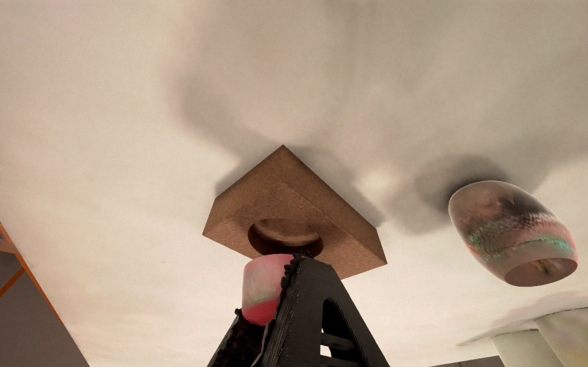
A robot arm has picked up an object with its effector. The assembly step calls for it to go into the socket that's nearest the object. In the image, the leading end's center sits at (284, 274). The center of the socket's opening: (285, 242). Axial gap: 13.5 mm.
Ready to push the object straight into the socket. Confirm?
Not yet. Swing the object's rear end 8° left, pivoting on its leading end. Then push it straight in.
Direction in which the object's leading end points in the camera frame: [-0.13, -0.68, 0.72]
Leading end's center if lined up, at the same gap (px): (284, 273)
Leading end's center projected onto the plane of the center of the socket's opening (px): (285, 243)
